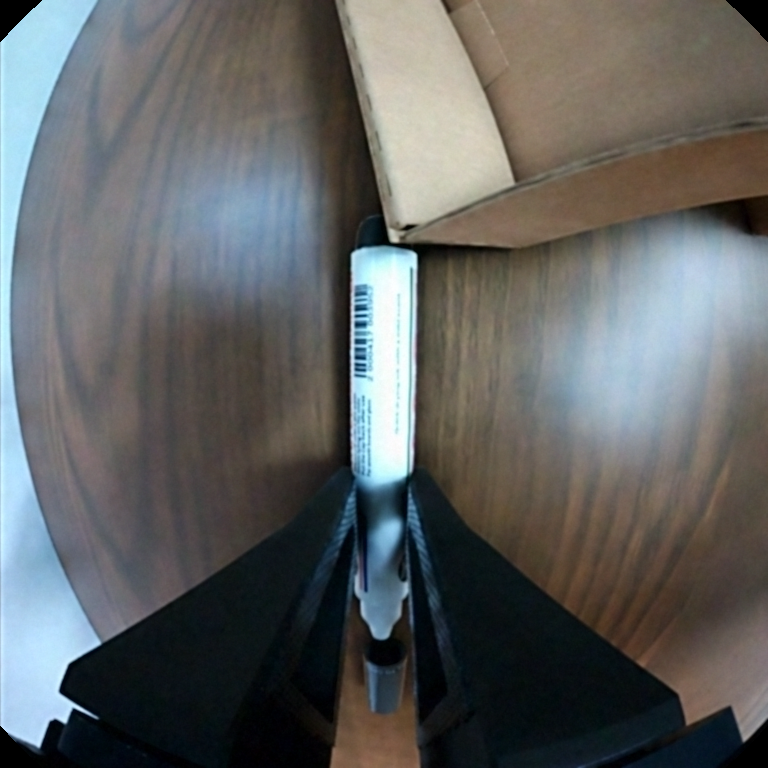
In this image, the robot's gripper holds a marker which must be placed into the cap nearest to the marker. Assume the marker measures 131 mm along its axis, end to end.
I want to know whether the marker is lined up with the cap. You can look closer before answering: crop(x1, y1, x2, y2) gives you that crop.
crop(330, 580, 430, 680)
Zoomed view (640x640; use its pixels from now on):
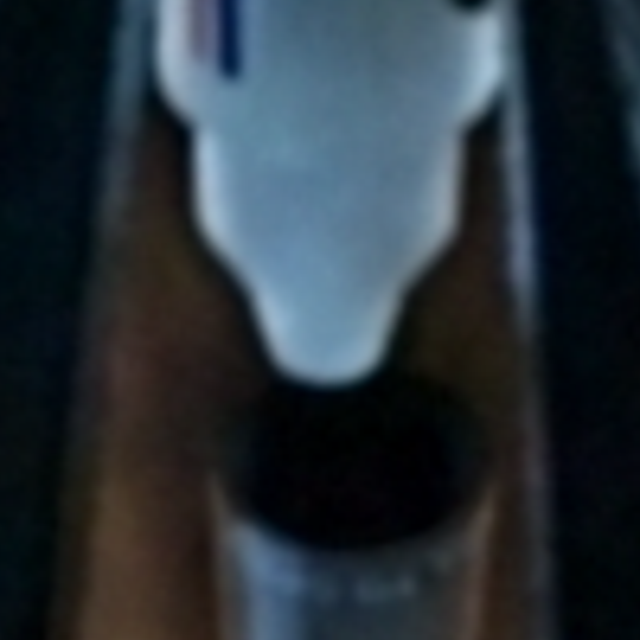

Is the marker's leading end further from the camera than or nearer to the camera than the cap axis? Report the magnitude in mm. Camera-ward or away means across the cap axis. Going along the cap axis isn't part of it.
0.5 mm nearer

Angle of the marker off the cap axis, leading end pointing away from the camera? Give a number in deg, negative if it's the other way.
-1

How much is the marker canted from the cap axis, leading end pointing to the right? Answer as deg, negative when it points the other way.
0
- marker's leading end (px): [326, 418]
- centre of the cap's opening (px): [353, 455]
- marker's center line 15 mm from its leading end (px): [328, 238]
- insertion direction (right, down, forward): [-0.01, 0.99, 0.14]
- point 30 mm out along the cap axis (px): [362, 81]

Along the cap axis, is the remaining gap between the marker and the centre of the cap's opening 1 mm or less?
no
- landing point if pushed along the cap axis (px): [326, 461]
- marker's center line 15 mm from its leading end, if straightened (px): [328, 240]
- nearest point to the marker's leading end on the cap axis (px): [354, 412]
